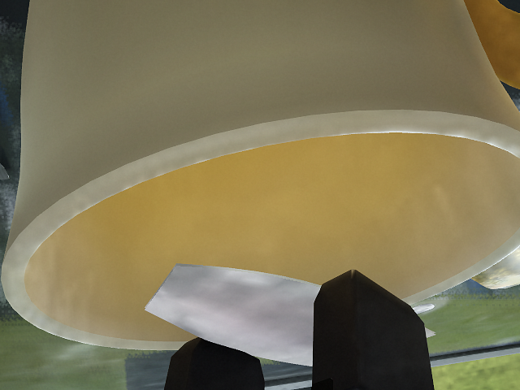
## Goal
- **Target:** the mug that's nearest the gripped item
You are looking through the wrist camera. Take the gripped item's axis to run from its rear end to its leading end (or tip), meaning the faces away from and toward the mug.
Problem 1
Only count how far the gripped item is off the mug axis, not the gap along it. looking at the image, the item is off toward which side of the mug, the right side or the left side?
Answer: the left side

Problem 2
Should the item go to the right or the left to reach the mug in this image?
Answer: The right

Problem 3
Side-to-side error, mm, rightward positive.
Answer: -3.7 mm

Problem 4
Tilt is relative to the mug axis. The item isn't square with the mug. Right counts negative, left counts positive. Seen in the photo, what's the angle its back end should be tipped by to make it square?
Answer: -5°

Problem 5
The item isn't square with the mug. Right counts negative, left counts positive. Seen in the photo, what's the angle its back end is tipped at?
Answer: 5°

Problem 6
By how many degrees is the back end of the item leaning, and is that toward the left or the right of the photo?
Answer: 5°, toward the left.

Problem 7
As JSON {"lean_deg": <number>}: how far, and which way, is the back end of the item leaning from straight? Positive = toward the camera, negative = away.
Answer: {"lean_deg": 5}

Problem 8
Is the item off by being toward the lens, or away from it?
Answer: Away from the lens, 1.6 mm.

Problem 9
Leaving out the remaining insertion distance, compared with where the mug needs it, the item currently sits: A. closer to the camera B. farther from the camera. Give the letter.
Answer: B
